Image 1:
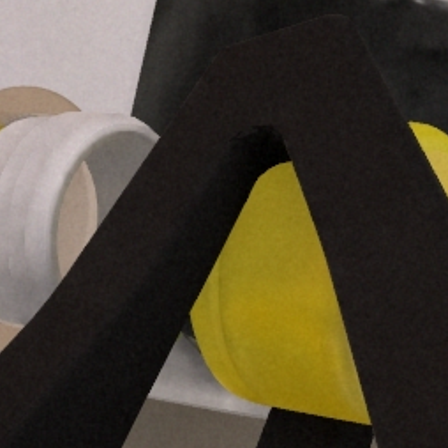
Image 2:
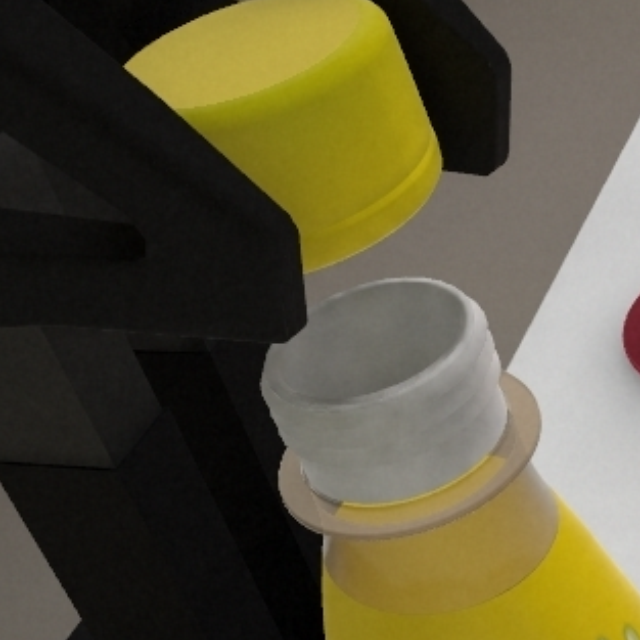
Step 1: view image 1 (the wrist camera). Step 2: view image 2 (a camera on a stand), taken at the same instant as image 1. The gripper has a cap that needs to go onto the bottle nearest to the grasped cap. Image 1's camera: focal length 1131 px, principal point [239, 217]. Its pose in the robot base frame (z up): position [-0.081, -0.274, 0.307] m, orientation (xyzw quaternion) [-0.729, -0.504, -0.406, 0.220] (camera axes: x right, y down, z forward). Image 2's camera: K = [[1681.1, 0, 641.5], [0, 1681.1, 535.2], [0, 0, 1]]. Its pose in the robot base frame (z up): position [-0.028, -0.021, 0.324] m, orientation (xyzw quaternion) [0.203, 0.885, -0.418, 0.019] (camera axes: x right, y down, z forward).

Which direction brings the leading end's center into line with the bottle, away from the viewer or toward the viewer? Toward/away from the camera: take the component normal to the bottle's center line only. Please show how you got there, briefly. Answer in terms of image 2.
Image 2: leading end at [302, 206], bottle at [368, 339]
Image 1: leading end at [276, 254], bottle at [123, 232]
Let g be the gap along the axis, d the offset away from image 2's camera, and s the offset to the right in image 2
s ≈ -1.4 mm
In image 2 it looks 15.4 mm out along the axis: 0.85 g + 0.52 d = 15.4
In image 1 it looks 16.3 mm out along the axis: 0.76 g - 0.58 d - 0.29 s = 16.3
Solving: g = 19.4 mm, d = -2.0 mm
=> Away

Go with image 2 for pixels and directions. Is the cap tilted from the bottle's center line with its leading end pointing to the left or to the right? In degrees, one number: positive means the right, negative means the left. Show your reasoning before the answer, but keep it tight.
Leading end at [302, 206]
10 mm back along its center line: [268, 120]
If it were straight, that would be at [270, 121]
The difference has a component of 0.9 px to the left
At about 9.92 px/mm, that's 0.9 / 9.92 = 0.1 mm
Its rear end leans asin(0.1 / 10) = 1° that way, so its leading end points to the right
=> 1

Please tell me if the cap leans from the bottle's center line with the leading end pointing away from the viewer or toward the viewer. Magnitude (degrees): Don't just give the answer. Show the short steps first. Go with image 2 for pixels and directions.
Leading end at [302, 206]
10 mm back along its center line: [268, 120]
If it were straight, that would be at [270, 121]
The difference has a component of 1.3 px away from the viewer
At about 4.13 px/mm, that's 1.3 / 4.13 = 0.3 mm
Its rear end leans asin(0.3 / 10) = 2° that way, so its leading end points toward the viewer
=> Toward, 2°

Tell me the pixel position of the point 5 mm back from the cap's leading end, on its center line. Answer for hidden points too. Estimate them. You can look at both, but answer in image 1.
[315, 260]

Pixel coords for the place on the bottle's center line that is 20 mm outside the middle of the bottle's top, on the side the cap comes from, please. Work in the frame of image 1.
[268, 250]

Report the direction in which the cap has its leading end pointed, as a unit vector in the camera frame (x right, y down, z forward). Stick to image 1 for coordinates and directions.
[-0.80, -0.11, 0.59]

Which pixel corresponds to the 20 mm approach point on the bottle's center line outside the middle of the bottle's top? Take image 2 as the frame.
[310, 187]

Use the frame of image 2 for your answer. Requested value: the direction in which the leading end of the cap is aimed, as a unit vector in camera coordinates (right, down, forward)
[0.22, 0.75, 0.63]

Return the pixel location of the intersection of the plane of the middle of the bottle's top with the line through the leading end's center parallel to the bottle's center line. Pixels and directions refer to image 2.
[360, 353]

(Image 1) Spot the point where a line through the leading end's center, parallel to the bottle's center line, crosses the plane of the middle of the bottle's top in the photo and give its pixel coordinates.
[137, 236]

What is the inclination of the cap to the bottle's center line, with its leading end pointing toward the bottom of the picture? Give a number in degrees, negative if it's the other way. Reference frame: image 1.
-1

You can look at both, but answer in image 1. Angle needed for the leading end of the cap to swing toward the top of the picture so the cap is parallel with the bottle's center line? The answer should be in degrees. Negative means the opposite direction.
-1
